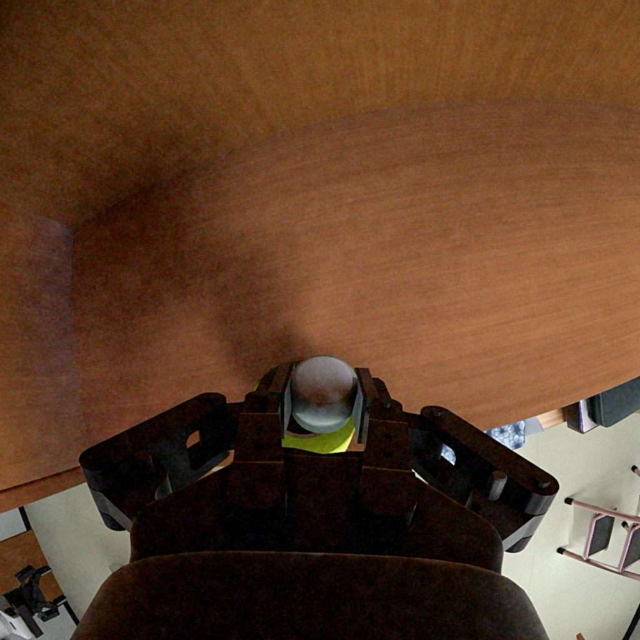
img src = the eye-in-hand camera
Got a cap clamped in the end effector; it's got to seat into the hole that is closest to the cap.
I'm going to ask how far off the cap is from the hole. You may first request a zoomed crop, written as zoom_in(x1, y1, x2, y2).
zoom_in(210, 330, 400, 520)
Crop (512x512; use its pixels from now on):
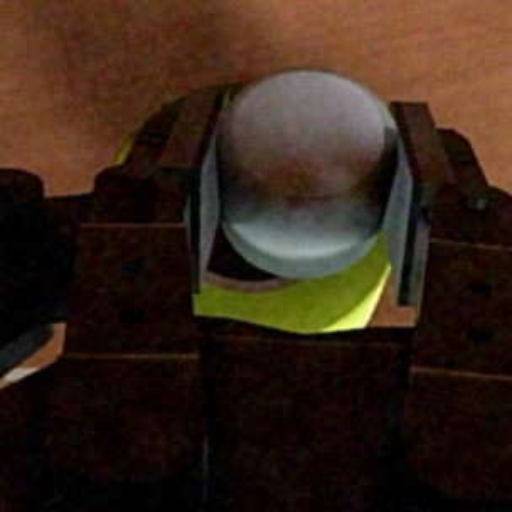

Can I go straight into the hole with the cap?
No. Swing the cap's rear end 5 degrees nearer to the camera, pivoting on its leading end. Shift the cap 0.009 m to the left and 0.001 m further from the camera. Then guide it straight in.

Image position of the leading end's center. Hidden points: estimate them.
(301, 204)

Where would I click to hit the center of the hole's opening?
(251, 204)

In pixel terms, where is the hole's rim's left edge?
(168, 198)

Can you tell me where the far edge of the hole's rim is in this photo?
(256, 133)

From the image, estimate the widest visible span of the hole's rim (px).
165 px

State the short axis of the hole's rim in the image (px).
147 px

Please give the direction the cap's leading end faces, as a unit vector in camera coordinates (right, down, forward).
[-0.04, 0.71, 0.70]

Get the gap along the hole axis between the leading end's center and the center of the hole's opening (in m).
0.004 m

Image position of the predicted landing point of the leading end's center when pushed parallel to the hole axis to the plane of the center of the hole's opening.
(300, 212)

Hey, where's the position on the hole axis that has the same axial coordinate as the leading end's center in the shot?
(251, 195)

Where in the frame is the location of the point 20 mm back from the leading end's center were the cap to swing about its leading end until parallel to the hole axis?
(307, 153)

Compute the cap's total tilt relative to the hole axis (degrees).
5 degrees
